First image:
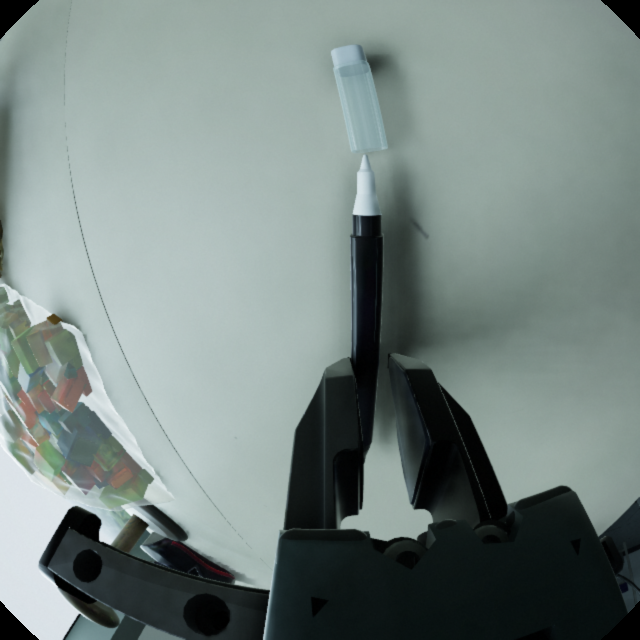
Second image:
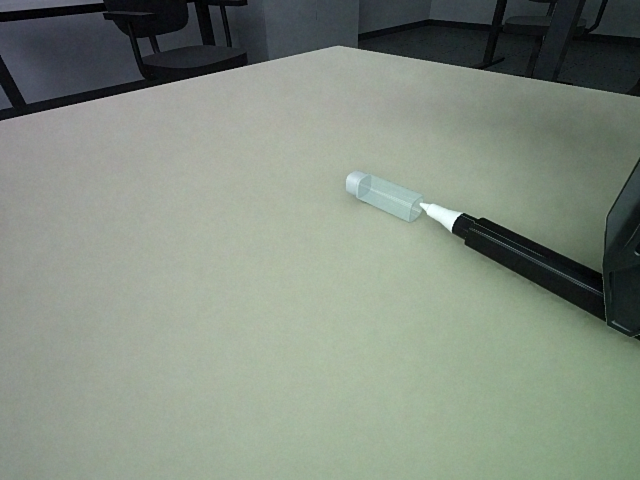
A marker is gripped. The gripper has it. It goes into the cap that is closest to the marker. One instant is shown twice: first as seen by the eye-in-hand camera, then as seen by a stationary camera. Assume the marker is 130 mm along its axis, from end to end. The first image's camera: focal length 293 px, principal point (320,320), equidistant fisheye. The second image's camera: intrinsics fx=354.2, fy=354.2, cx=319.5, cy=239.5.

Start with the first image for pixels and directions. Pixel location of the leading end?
(365,153)
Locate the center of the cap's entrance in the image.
(370,149)
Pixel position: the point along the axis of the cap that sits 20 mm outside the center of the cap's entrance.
(381,215)
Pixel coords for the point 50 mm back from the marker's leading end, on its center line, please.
(366,317)
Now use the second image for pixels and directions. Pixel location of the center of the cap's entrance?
(416,208)
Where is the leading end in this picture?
(419,203)
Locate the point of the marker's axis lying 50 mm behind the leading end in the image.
(553,272)
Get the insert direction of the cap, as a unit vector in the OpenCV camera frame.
[-0.72, -0.42, 0.55]
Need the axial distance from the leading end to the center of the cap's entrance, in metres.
0.0014 m
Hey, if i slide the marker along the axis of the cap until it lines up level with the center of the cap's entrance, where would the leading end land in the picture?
(416,202)
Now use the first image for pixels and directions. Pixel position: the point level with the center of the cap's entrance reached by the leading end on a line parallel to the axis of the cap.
(364,149)
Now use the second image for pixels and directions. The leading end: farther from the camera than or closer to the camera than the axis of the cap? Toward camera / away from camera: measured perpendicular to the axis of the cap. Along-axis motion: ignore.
closer
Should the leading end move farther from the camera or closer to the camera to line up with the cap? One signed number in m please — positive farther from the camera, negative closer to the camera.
0.0032
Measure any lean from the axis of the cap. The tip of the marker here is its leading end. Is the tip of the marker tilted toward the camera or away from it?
away
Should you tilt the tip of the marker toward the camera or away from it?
toward
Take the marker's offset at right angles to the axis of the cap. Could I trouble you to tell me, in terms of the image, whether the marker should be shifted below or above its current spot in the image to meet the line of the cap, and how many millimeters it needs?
Below, 2.3 mm
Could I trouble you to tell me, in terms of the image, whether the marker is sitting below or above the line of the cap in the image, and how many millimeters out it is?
Above, 2.3 mm
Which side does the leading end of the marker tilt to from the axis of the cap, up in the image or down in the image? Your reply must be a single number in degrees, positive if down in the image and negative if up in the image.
-4
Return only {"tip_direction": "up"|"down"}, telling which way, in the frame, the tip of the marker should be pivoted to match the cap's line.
{"tip_direction": "down"}
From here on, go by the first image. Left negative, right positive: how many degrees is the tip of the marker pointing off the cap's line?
8°
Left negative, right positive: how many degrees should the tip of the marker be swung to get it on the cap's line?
-8°
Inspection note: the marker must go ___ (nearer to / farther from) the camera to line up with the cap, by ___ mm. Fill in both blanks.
Farther from, 3.6 mm
